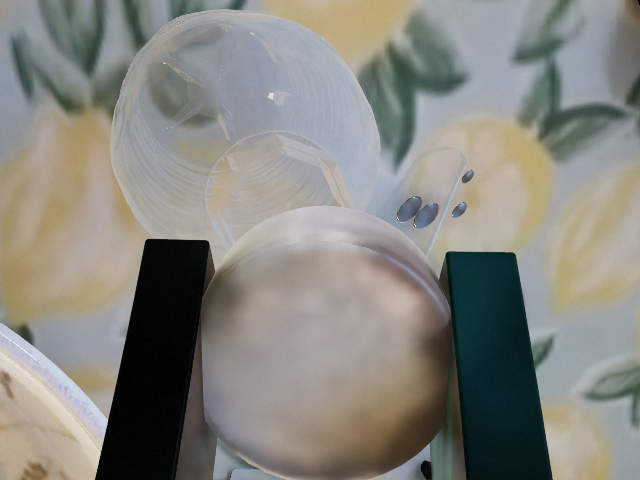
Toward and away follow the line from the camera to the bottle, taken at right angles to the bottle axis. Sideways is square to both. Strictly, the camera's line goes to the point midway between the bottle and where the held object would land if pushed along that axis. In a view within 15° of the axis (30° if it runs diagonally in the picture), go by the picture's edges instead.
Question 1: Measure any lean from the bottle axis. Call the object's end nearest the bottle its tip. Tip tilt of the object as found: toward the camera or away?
As found, the tip is tilted 7° away from the camera.

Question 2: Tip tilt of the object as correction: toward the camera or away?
As correction, the tip should be tilted 7° toward the camera.

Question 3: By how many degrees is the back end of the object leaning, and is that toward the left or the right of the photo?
11°, toward the left.

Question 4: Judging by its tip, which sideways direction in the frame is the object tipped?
Right

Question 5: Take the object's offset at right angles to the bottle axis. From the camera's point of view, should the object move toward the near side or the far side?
Toward the near side.

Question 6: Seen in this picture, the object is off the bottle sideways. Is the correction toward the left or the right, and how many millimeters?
Toward the right, 1.5 mm

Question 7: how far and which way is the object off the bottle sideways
1.5 mm left

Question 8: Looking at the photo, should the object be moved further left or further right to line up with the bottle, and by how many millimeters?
Further right, 1.5 mm
